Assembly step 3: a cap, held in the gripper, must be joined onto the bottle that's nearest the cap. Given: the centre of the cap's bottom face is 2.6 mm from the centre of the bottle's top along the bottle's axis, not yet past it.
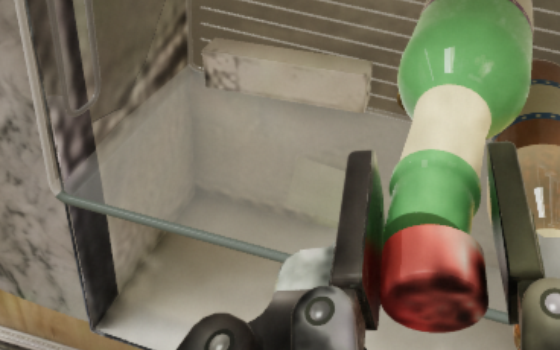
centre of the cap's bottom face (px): (432, 256)
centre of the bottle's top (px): (425, 245)
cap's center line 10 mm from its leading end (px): (432, 294)
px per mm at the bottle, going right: 4.1
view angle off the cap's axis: 56 degrees
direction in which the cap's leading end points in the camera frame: [0.09, -0.60, 0.80]
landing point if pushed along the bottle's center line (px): (434, 248)
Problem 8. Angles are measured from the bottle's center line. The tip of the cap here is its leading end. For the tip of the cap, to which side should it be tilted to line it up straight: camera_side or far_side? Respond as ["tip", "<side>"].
["tip", "far_side"]
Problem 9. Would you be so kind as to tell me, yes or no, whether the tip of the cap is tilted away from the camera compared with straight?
No
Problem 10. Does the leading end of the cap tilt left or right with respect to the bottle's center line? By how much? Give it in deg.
7 degrees left
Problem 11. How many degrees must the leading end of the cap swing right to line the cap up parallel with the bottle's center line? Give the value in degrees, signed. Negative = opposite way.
7
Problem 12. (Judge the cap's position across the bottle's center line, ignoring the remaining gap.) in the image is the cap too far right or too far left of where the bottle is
too far right
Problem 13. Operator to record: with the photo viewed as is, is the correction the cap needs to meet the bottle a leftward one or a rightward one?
Leftward
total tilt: 11 degrees
